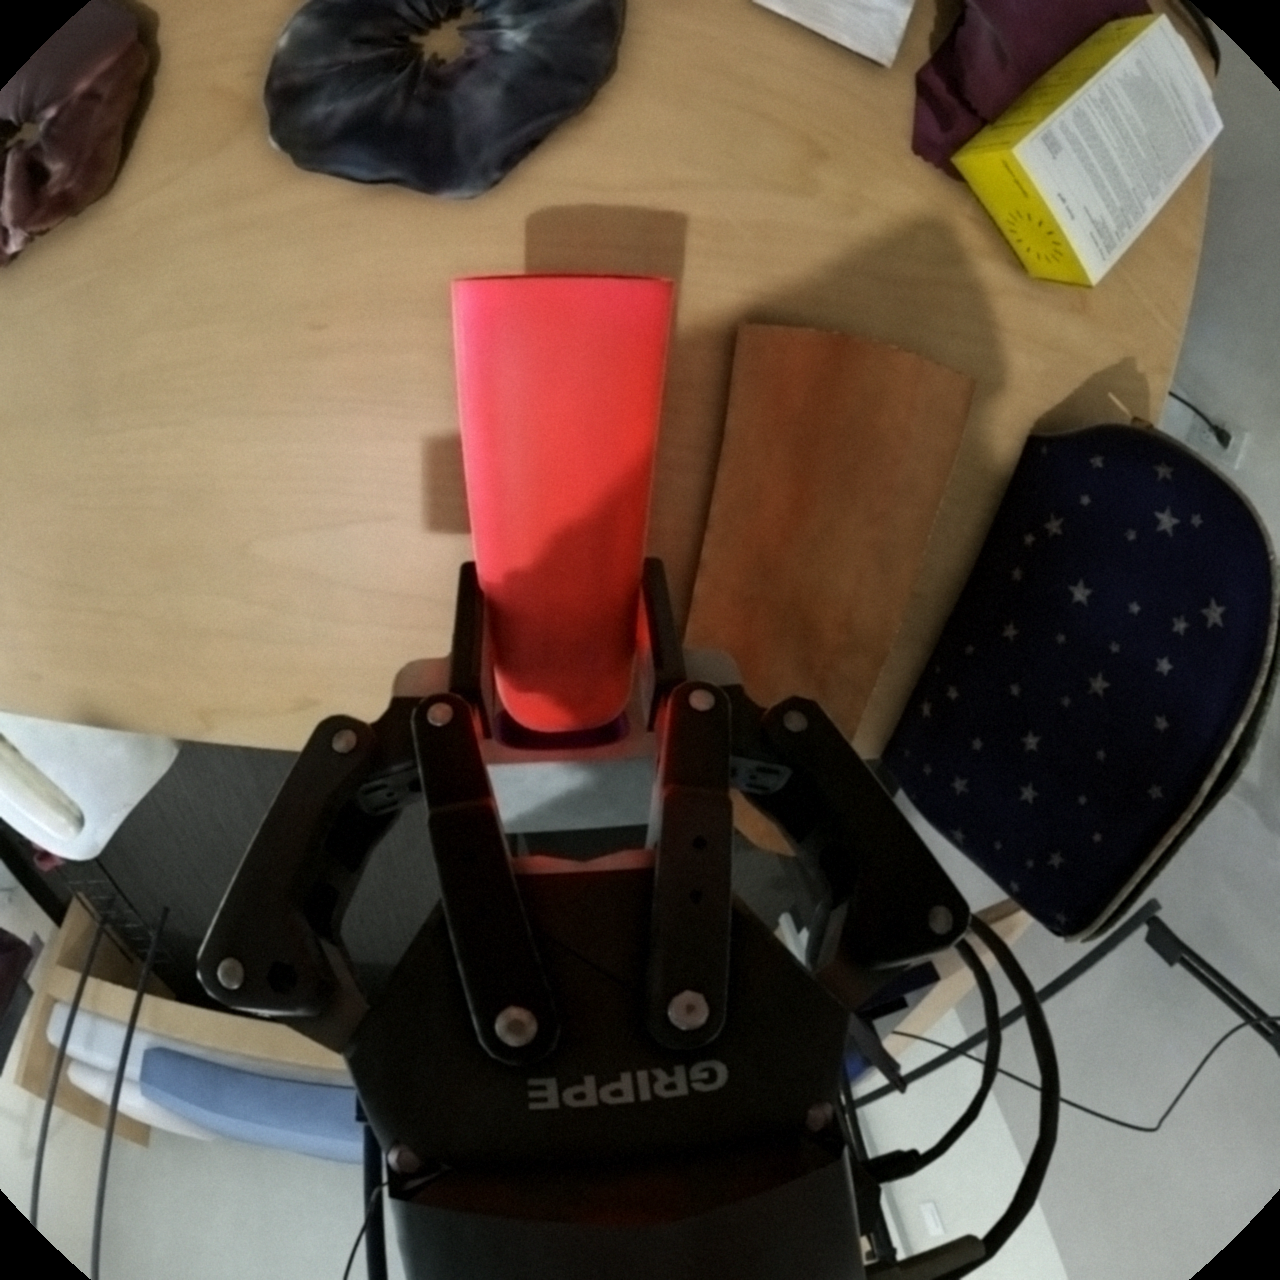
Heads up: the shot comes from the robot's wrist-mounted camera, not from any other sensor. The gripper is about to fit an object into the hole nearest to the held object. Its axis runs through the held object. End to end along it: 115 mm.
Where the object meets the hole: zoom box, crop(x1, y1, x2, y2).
crop(270, 260, 890, 880)
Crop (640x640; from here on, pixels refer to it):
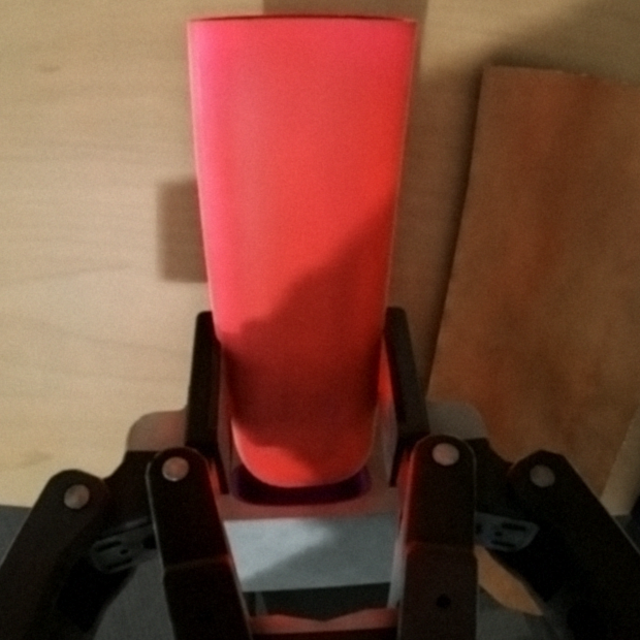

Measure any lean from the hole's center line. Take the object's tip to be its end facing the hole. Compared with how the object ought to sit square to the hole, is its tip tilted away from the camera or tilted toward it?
Away from the camera

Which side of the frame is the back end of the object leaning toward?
Left

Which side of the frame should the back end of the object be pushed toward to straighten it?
Right

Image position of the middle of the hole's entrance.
[300, 479]

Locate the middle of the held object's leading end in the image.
[307, 473]

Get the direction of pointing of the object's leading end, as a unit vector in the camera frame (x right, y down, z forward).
[-0.06, 0.79, 0.61]

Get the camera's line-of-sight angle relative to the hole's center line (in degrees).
48°

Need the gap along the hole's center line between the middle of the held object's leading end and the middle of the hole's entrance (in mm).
2.4 mm

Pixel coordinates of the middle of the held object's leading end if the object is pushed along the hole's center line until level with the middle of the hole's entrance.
[307, 479]

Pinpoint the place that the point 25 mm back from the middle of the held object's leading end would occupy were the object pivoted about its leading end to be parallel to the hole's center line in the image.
[308, 398]
